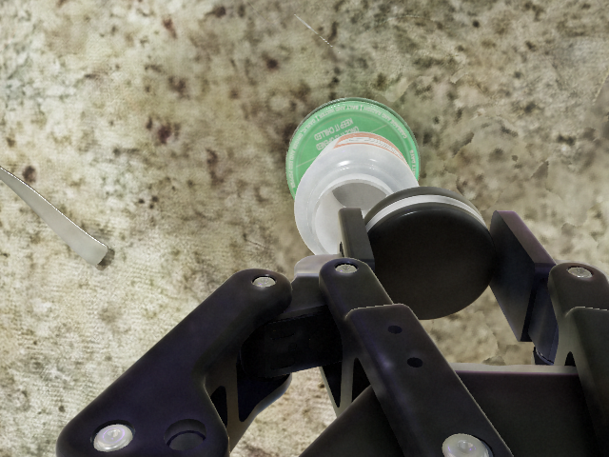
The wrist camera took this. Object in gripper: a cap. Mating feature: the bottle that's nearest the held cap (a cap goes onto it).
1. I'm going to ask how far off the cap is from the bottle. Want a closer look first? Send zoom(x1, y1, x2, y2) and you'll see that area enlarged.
zoom(250, 70, 570, 390)
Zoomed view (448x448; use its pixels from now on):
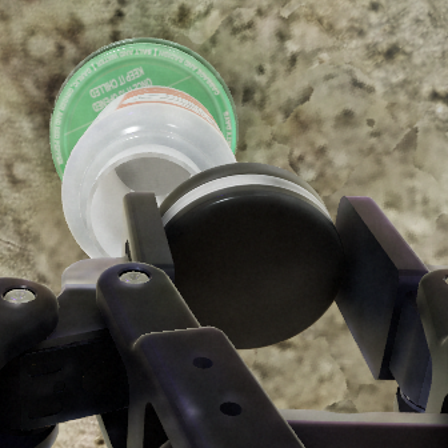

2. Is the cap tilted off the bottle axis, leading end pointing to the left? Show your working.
Leading end at (237, 241)
10 mm back along its center line: (244, 267)
If it were straight, that would be at (242, 253)
The difference has a component of 3.4 px to the right
At about 4.85 px/mm, that's 3.4 / 4.85 = 0.7 mm
Its tail end leans asin(0.7 / 10) = 4° that way, so its leading end points to the left
Answer: yes

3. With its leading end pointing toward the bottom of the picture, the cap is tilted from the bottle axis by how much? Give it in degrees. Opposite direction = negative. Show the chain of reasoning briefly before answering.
Leading end at (237, 241)
10 mm back along its center line: (244, 267)
If it were straight, that would be at (242, 253)
The difference has a component of 14.1 px toward the bottom of the picture
At about 4.58 px/mm, that's 14.1 / 4.58 = 3.1 mm
Its tail end leans asin(3.1 / 10) = 18° that way, so its leading end points toward the top of the picture
Answer: -18

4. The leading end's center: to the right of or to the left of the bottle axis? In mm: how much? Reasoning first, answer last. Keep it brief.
Leading end at (237, 241), bottle at (148, 215)
Gap along the axis ≈ 20.7 mm
Pushed straight on, it lands at (229, 219)
Its miss has a component of 80.8 px to the right
Scale that way ≈ 4.07 px/mm
Offset = 80.8 / 4.07 = 19.9 mm
Answer: 19.9 mm right

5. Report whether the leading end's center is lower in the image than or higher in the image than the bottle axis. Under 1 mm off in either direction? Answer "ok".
ok

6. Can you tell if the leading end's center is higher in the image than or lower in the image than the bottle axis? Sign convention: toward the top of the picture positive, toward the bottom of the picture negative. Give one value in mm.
-0.6
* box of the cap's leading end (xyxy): [147, 161, 329, 311]
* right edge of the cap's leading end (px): (328, 240)
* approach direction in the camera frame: [0.11, -0.24, 0.97]
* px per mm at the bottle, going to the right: 4.0
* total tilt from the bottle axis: 18°
